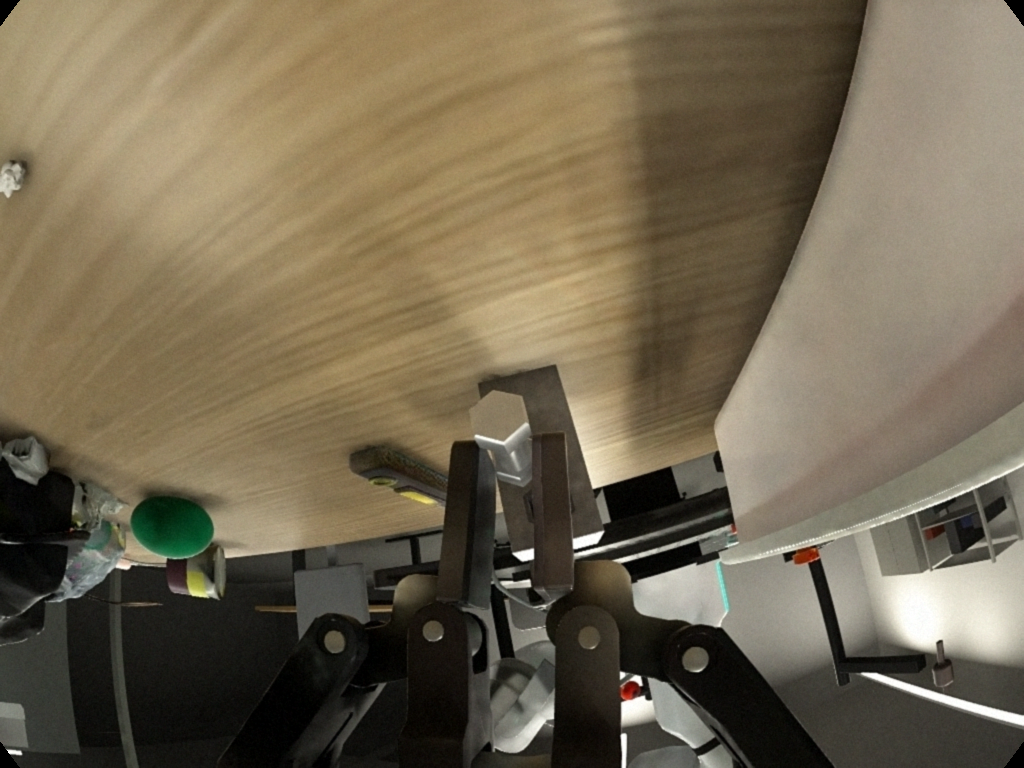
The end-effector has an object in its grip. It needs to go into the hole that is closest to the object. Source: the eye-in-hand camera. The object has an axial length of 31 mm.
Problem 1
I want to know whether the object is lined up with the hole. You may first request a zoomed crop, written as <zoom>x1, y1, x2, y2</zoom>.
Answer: <zoom>440, 380, 630, 570</zoom>
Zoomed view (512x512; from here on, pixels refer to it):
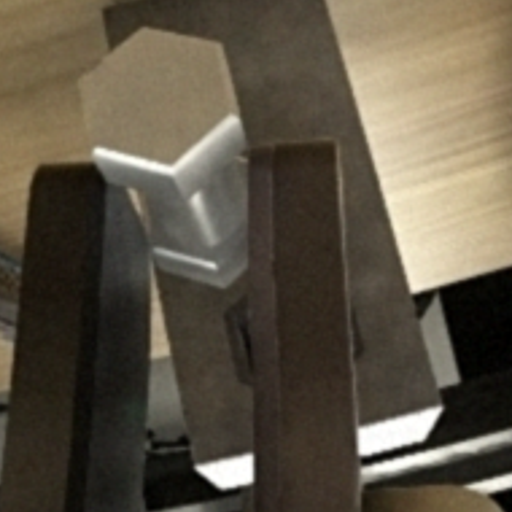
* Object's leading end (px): (212, 227)
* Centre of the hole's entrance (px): (293, 333)
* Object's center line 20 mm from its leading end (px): (179, 151)
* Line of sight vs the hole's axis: 12°

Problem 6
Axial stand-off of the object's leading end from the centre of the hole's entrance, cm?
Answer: Hard to tell when looking along the axis: roughly 3.40 to 5.00 cm. A side view would settle it.
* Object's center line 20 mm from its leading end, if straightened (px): (187, 158)
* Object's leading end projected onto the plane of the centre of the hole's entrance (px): (242, 311)

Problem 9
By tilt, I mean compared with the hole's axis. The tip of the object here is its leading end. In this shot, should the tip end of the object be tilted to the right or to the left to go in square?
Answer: It should be tilted to the left.

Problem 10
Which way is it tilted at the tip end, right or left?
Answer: right

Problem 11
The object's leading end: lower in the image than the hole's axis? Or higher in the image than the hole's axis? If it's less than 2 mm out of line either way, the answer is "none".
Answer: Higher

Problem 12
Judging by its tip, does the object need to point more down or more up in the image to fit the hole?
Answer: up

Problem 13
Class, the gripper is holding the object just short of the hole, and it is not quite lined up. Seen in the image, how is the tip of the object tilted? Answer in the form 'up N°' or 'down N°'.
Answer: down 2°

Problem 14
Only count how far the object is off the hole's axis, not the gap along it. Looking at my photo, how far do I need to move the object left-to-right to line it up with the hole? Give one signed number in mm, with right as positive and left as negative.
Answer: +6.7 mm
